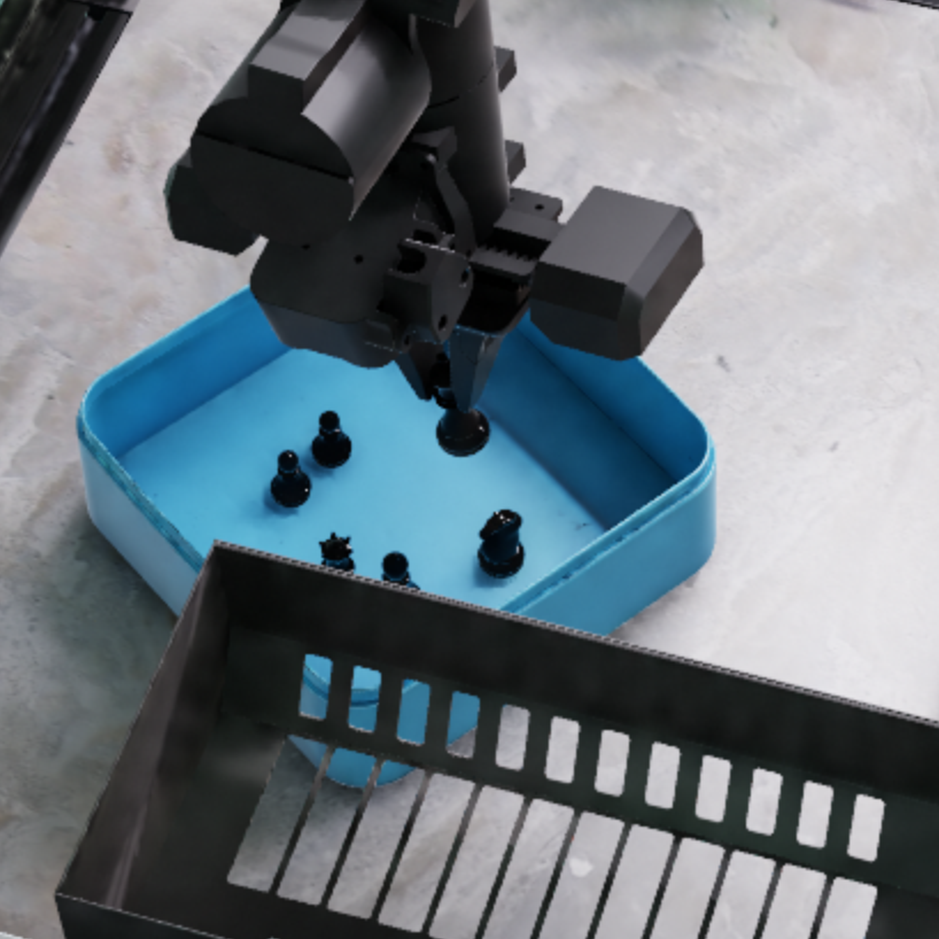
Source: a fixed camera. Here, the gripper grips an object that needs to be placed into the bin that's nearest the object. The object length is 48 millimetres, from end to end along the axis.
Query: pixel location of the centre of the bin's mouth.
(395, 424)
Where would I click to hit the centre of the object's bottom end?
(464, 436)
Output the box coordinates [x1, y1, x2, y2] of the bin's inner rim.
[58, 170, 732, 710]
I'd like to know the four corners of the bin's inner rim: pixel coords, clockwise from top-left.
(58, 402), (439, 170), (732, 446), (345, 710)
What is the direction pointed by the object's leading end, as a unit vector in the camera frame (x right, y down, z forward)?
[0.12, 0.67, 0.73]
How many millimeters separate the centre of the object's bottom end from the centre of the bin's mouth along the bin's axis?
11 mm
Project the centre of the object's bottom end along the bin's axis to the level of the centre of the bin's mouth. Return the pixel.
(465, 454)
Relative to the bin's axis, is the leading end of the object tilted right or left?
right
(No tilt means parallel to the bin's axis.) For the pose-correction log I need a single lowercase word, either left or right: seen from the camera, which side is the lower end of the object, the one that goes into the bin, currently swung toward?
right
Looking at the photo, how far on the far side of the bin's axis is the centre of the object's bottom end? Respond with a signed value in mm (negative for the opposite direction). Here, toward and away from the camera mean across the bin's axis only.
-16
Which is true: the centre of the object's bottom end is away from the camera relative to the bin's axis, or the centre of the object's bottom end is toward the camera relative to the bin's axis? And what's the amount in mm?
16 mm toward
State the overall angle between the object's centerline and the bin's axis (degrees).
8.4
